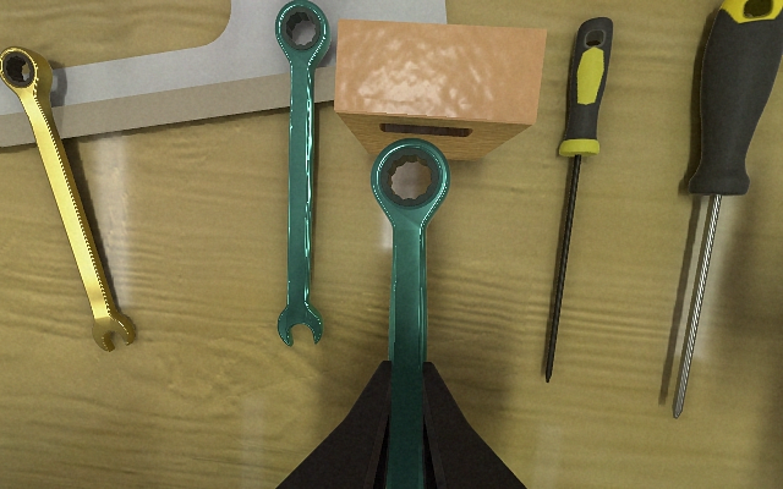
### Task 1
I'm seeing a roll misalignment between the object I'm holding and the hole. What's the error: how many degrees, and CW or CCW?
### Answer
7° CCW
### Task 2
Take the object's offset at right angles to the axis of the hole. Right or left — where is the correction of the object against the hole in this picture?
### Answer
Right
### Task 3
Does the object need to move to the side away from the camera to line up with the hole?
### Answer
Yes
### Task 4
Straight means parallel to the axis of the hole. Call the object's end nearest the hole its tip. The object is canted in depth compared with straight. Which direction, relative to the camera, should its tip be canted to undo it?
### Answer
Toward the camera
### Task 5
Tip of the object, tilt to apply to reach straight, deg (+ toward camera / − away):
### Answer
8°
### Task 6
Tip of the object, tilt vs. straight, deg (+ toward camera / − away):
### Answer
-8°
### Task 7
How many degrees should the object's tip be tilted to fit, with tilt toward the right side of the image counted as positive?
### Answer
4°
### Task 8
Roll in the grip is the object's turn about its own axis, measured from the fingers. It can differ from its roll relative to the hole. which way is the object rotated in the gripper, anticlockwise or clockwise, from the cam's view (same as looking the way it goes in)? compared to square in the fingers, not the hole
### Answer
anticlockwise
